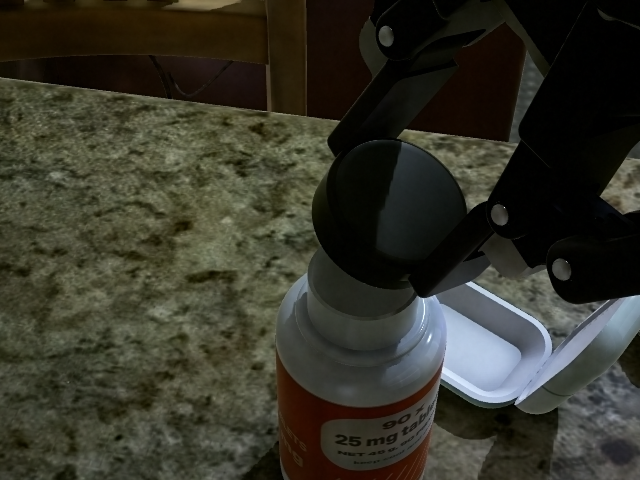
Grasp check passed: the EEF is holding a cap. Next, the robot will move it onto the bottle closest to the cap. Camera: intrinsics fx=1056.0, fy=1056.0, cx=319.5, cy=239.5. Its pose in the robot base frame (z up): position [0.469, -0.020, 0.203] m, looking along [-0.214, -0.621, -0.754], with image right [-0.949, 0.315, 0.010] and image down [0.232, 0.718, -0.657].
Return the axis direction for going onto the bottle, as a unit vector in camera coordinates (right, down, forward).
[-0.01, 0.66, 0.75]
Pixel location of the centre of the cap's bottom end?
(380, 224)
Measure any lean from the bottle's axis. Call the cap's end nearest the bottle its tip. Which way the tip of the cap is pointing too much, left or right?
It points too much to the left.
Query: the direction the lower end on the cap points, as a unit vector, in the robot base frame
[0.25, -0.27, -0.93]
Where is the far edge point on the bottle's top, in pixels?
(367, 231)
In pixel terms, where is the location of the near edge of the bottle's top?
(360, 320)
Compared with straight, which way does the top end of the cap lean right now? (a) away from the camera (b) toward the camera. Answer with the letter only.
b
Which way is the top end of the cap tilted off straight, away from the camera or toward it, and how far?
Toward the camera, 9 degrees
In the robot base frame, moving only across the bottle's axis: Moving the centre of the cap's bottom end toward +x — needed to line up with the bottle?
Yes
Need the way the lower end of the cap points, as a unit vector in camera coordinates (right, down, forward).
[-0.33, 0.47, 0.82]
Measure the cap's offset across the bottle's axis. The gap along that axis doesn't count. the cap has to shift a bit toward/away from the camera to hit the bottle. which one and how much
toward, 8.2 mm
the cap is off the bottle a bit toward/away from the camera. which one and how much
away, 8.2 mm
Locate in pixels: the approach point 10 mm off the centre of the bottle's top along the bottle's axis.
(365, 251)
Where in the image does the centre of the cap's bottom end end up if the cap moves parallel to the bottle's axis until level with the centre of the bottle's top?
(377, 252)
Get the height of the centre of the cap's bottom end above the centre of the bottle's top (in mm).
11.9 mm
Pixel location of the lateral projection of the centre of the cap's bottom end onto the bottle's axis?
(366, 246)
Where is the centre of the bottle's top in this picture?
(364, 274)
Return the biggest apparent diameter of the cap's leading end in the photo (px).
147 px
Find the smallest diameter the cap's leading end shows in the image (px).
116 px
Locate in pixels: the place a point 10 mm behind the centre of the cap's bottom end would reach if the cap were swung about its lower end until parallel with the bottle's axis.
(382, 199)
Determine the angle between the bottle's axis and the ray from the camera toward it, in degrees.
39°
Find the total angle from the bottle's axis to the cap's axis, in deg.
22°
